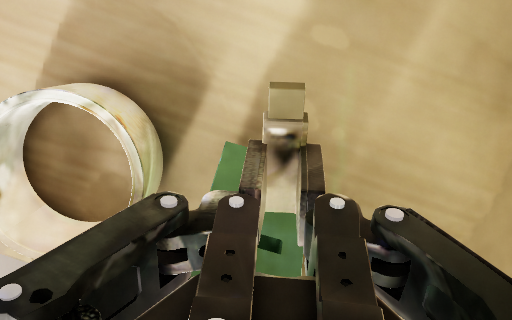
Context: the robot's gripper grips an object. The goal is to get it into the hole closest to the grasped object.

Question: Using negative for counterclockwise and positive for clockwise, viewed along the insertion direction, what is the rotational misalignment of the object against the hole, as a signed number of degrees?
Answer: -7°
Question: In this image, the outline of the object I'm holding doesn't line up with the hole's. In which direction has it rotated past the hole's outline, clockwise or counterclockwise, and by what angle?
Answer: Counterclockwise, 7°.
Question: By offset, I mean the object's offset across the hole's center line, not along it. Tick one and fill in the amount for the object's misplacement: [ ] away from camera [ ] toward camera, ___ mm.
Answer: Toward camera, 1 mm
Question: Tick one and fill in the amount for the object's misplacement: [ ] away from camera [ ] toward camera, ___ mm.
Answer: Toward camera, 1 mm
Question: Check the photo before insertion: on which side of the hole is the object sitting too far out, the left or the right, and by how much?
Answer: The right, 1 mm
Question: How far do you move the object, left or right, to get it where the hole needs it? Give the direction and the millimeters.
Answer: 1 mm left
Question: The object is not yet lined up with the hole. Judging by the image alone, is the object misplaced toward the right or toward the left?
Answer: Toward the right
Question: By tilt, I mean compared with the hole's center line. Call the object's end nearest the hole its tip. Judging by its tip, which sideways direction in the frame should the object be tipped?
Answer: Left
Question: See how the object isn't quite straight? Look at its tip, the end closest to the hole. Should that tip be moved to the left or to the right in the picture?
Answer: Left
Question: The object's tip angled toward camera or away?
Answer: away
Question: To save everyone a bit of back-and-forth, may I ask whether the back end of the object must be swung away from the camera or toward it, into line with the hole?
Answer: Away
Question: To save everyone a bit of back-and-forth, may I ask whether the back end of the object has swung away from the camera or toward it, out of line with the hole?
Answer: Toward
